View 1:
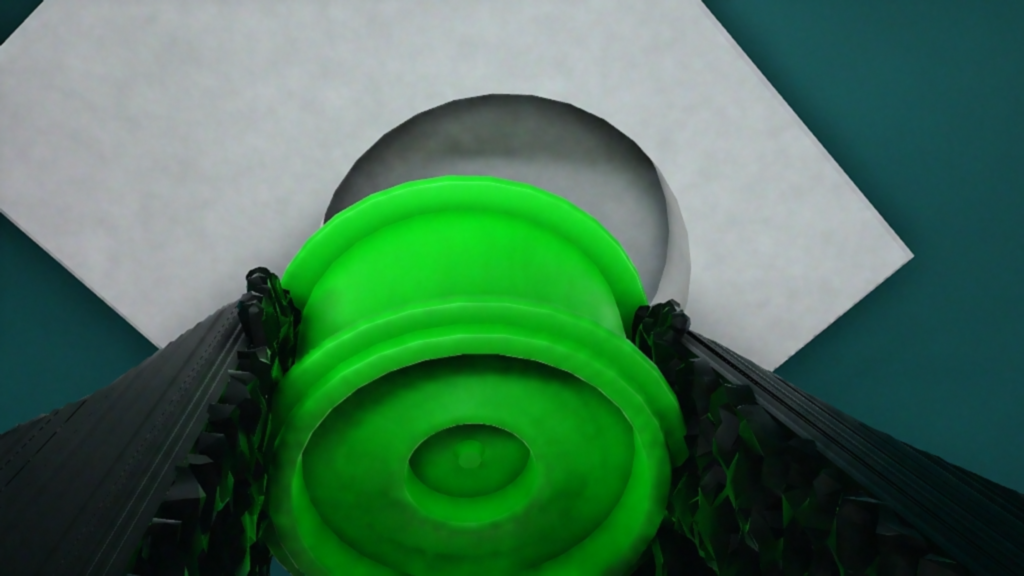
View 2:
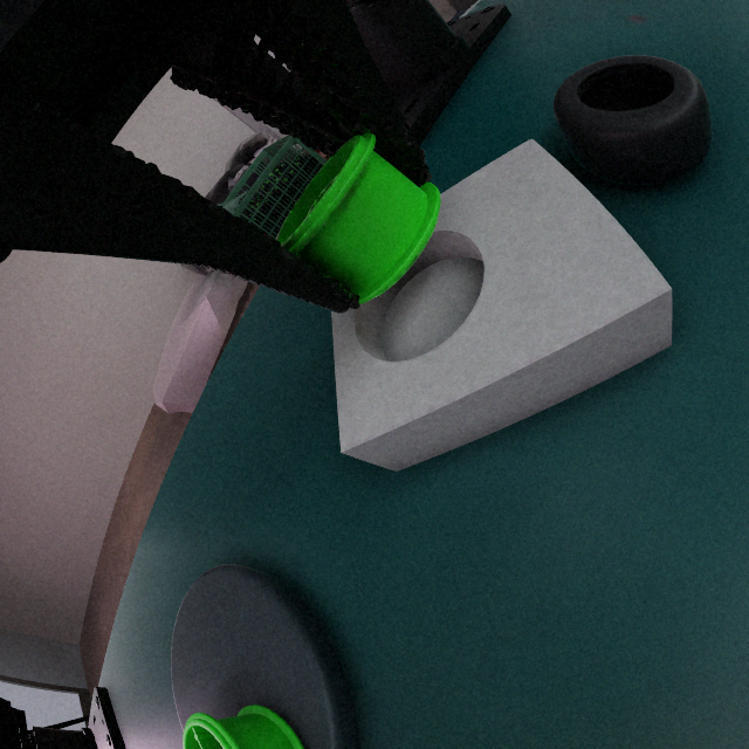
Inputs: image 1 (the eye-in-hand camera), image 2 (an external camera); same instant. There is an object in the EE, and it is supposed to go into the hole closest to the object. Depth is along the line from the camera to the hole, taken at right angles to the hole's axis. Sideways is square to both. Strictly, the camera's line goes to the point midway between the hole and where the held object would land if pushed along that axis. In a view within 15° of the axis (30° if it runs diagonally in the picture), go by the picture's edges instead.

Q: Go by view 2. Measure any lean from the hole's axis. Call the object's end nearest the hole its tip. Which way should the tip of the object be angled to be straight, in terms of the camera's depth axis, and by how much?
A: Away from the camera, 10.7°

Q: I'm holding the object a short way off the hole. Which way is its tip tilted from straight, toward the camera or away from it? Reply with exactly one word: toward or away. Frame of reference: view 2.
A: toward

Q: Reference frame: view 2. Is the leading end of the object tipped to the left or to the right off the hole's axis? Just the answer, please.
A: Right

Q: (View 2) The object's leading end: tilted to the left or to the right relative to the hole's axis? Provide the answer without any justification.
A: Right

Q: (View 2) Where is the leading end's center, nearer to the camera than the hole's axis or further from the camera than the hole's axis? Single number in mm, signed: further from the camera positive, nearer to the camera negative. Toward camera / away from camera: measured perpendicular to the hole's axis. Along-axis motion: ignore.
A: 2.5
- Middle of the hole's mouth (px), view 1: (503, 280)
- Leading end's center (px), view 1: (460, 333)
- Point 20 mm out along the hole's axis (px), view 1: (517, 362)
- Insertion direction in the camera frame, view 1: [-0.07, -0.36, 0.93]
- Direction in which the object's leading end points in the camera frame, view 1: [-0.08, -0.55, 0.83]
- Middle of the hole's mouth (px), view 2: (413, 290)
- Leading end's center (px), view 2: (390, 245)
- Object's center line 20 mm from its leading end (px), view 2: (320, 195)
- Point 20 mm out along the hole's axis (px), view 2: (360, 242)
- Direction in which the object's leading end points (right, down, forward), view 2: [0.76, 0.41, 0.51]
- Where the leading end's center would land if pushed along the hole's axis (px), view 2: (420, 274)
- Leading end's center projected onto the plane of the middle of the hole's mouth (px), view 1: (457, 285)
